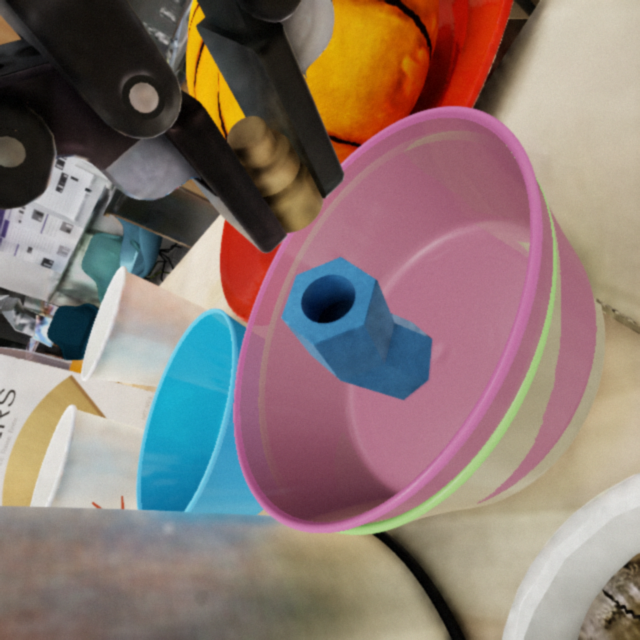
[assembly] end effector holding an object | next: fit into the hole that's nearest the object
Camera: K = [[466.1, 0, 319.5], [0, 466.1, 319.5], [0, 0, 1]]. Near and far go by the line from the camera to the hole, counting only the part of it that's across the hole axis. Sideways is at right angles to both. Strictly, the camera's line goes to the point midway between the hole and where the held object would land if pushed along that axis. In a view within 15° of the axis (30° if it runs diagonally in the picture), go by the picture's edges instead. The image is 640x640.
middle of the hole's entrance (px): [327, 298]
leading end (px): [293, 206]
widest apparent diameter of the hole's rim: 57 px
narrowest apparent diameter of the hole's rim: 46 px
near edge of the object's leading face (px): [306, 228]
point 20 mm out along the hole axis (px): [303, 257]
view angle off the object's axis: 44°
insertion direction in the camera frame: [0.33, 0.49, 0.81]
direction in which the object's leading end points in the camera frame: [0.33, 0.40, 0.86]
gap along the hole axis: 32.3 mm
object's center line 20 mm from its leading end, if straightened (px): [256, 139]
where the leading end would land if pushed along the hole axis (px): [334, 281]
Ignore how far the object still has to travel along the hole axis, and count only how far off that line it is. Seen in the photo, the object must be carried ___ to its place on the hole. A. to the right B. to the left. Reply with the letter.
B
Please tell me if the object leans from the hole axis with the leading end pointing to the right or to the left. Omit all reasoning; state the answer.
right
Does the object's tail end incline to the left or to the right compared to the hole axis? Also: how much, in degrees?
left, 3°
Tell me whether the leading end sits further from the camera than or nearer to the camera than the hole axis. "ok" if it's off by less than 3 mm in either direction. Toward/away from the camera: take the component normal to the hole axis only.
further
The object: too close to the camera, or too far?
Too far
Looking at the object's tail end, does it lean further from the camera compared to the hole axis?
no
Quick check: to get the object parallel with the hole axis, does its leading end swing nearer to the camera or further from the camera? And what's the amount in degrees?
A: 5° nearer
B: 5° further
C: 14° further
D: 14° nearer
A
